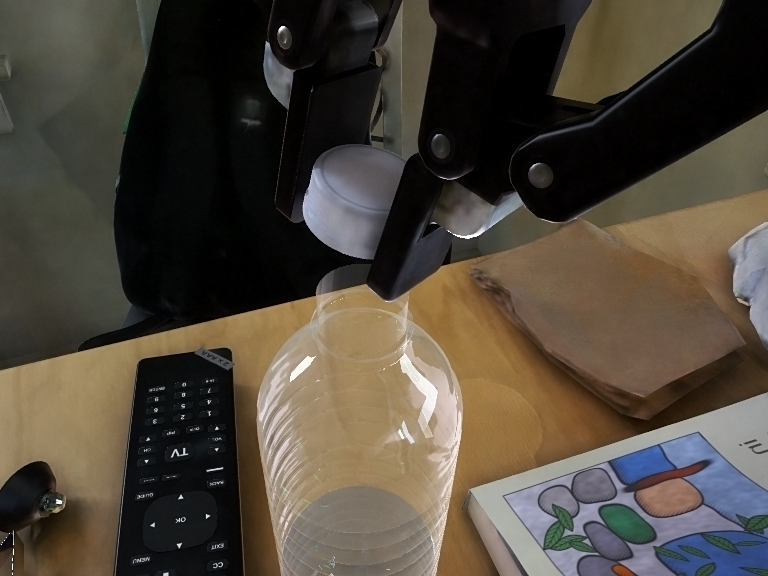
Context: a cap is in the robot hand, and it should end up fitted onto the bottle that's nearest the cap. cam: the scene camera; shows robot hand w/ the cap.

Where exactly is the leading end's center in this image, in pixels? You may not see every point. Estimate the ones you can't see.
[361, 218]

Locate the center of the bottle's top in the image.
[362, 320]

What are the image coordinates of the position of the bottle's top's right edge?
[414, 320]

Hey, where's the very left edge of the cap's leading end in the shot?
[302, 207]

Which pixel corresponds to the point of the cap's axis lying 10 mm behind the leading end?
[371, 184]

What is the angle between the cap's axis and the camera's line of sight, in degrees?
51.5°

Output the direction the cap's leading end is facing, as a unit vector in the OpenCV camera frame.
[-0.24, 0.68, 0.70]

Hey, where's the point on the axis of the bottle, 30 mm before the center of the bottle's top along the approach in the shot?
[363, 226]

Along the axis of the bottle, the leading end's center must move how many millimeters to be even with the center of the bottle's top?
30 mm

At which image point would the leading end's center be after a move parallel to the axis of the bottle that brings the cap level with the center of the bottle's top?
[361, 311]

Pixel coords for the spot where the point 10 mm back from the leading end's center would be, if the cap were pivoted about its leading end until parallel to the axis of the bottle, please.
[362, 181]

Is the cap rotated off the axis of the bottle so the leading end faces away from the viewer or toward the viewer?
away

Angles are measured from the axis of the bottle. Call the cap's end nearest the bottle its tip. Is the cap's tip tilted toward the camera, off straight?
No.

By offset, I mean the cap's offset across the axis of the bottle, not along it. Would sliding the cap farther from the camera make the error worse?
Yes

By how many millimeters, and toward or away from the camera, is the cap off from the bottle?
4 mm away from the camera.

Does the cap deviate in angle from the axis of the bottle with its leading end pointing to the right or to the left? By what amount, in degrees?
left, 12.3°

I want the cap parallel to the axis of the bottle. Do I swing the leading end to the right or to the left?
right
